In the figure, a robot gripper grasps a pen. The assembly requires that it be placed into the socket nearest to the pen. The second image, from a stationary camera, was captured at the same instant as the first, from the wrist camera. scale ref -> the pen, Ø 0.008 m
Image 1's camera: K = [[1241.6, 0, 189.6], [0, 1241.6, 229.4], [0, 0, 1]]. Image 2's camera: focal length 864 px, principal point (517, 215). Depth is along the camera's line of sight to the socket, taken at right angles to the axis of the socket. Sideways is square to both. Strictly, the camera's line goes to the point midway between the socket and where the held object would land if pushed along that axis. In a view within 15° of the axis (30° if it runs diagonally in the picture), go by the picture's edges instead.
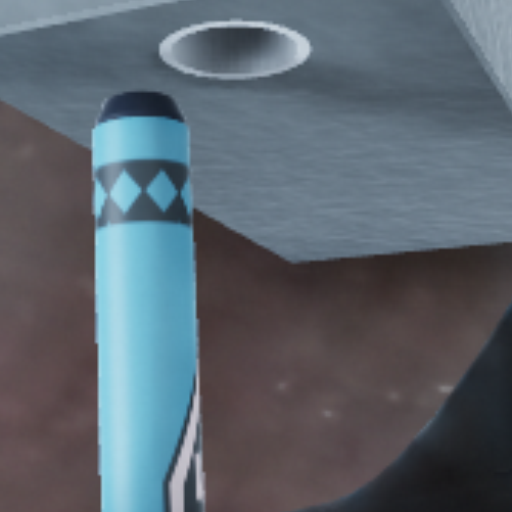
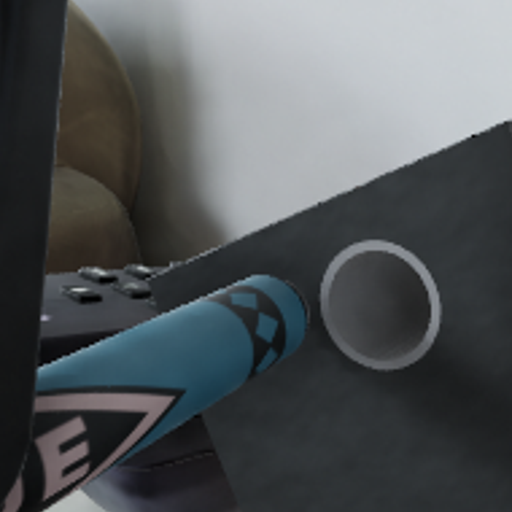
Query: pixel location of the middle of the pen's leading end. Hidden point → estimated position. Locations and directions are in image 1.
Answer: (139, 96)
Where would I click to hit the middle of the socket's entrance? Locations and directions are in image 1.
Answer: (234, 51)
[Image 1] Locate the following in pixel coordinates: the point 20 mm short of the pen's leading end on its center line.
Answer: (147, 334)
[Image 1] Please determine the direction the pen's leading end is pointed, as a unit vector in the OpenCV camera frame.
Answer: [-0.04, -0.98, 0.21]
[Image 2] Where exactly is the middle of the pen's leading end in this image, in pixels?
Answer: (283, 309)
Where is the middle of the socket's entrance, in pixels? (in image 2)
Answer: (379, 305)
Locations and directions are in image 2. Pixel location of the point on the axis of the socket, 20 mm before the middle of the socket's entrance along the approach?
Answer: (257, 369)
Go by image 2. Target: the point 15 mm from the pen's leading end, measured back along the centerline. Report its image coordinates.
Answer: (184, 362)
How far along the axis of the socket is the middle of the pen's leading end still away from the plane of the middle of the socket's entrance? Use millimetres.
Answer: 3.9 mm
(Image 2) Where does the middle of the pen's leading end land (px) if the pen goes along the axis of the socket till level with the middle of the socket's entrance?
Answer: (305, 299)
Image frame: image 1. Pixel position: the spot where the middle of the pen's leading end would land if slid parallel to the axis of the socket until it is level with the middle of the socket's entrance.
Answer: (140, 52)
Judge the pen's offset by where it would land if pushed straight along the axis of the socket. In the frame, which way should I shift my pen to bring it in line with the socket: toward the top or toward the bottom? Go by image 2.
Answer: bottom
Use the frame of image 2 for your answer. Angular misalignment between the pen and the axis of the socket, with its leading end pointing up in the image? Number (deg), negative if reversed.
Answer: 3
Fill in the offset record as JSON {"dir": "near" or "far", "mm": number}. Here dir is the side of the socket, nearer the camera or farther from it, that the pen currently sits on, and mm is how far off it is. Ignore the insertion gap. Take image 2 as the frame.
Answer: {"dir": "far", "mm": 7.1}
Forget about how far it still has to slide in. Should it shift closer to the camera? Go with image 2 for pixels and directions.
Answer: Yes
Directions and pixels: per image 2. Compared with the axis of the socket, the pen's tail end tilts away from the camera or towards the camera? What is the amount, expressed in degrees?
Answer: 1° towards
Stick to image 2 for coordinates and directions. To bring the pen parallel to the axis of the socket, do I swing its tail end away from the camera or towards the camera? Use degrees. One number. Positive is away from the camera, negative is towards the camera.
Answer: 1
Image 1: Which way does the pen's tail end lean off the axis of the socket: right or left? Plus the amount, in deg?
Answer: 2° right
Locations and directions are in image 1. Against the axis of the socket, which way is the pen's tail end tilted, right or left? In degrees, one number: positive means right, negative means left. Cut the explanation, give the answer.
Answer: 2
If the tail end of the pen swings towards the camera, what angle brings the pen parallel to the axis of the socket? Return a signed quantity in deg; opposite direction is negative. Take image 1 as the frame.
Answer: 2
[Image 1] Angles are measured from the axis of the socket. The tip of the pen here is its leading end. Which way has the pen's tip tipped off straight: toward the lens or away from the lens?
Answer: Toward the lens, by 2°.
